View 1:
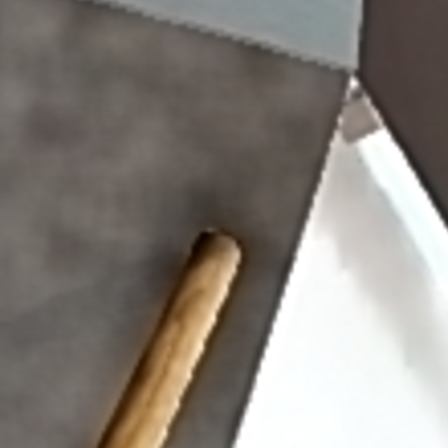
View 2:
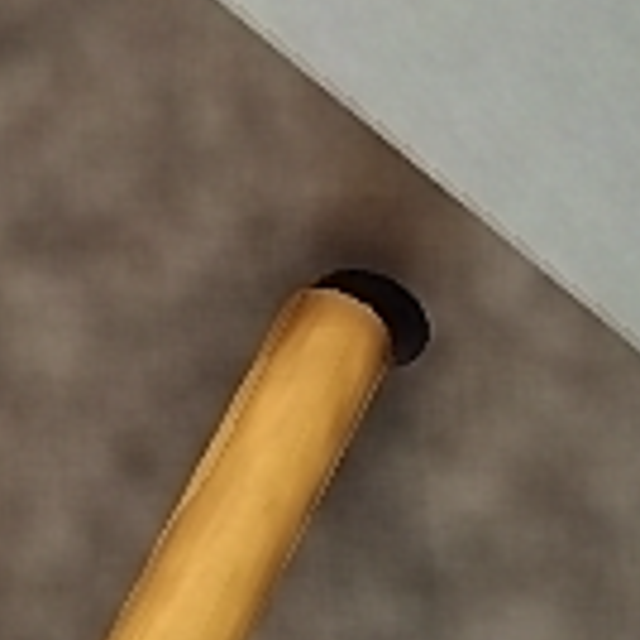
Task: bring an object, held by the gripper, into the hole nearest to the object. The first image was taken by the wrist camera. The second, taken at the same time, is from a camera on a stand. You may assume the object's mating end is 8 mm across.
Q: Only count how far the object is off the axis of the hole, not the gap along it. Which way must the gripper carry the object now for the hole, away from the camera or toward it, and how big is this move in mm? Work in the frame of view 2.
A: Away from the camera, 0.7 mm.
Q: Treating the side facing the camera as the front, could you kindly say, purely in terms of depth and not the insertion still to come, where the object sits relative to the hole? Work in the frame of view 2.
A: In front of it
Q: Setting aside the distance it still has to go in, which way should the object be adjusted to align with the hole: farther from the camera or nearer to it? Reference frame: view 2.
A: Farther
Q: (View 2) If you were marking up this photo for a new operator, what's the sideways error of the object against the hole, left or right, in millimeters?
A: Left, 1.5 mm
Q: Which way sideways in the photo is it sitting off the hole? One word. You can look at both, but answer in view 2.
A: left
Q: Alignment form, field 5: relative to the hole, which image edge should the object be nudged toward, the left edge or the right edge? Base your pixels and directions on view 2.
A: Right edge
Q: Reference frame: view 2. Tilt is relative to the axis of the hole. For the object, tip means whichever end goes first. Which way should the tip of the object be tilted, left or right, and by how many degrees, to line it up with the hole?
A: Left, 2 degrees
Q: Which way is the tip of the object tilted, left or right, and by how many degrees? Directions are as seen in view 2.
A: Right, 2 degrees
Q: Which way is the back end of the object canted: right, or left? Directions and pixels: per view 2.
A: It's canted left.
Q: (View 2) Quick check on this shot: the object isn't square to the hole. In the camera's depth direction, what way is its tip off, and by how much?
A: Toward the camera, 5°
